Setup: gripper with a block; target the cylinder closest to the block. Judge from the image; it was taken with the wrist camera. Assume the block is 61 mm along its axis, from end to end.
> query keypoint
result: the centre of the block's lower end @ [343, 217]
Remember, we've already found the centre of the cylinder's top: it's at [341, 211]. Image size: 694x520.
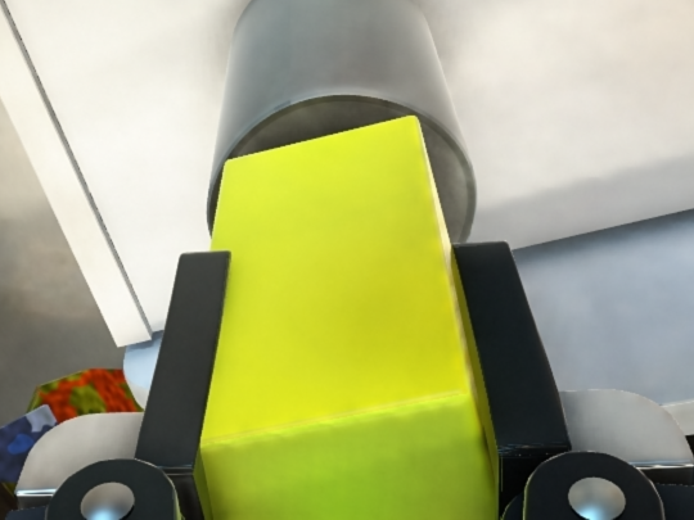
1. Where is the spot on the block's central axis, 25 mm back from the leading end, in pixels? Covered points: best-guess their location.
[347, 315]
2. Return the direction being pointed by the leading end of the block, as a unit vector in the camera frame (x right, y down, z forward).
[0.05, -0.46, 0.89]
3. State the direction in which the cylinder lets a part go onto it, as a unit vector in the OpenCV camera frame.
[0.03, -0.48, 0.88]
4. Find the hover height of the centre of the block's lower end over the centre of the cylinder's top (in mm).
7.6
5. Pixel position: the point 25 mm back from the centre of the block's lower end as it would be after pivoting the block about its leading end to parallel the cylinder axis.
[350, 319]
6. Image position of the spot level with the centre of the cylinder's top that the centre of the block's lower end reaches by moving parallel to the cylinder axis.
[341, 192]
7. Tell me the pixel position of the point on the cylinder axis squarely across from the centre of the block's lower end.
[343, 237]
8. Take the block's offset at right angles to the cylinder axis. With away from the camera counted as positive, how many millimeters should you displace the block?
3.6 mm
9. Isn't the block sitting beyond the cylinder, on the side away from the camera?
No
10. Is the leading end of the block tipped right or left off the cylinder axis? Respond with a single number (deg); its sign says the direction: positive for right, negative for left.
+1
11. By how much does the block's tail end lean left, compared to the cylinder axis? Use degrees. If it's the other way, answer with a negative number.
+1
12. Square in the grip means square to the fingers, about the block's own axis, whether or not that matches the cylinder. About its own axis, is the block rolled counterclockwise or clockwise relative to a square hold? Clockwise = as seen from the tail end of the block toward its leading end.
Counterclockwise
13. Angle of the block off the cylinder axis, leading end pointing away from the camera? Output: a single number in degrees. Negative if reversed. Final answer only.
+1
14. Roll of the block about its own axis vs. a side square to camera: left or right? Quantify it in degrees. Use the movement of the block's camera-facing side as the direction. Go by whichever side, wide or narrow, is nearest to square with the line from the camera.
13° left
